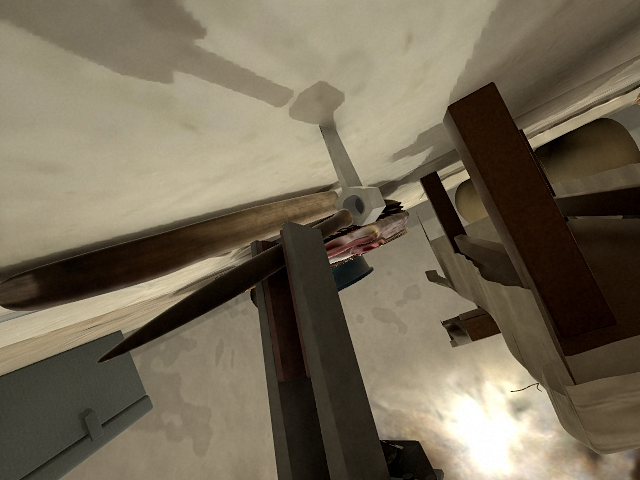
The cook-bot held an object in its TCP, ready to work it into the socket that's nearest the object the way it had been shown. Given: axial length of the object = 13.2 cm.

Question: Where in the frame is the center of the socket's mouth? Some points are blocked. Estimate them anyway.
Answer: [353, 206]
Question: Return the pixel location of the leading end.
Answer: [345, 217]
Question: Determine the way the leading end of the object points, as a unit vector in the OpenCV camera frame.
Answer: [0.47, -0.30, 0.83]
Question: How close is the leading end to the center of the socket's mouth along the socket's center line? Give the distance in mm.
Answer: 7.5 mm
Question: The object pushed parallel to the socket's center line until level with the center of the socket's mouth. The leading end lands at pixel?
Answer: [350, 216]
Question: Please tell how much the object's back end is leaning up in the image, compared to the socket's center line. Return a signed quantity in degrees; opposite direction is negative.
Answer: -7
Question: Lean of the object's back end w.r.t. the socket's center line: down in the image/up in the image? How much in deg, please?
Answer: Down, 7 degrees
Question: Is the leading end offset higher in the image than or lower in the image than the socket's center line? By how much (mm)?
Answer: Lower, 5.6 mm
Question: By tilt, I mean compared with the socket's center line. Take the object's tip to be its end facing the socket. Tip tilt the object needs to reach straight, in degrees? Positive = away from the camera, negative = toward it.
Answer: -2°
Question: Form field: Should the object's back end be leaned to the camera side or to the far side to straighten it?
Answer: The back end should be leaned 2° to the far side.
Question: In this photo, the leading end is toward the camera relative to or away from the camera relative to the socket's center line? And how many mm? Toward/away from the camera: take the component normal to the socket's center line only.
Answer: Away, 3.2 mm
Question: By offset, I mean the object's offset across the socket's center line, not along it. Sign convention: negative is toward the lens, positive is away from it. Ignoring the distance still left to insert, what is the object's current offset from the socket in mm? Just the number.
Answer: 3.2
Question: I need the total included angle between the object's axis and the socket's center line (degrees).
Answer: 7 degrees
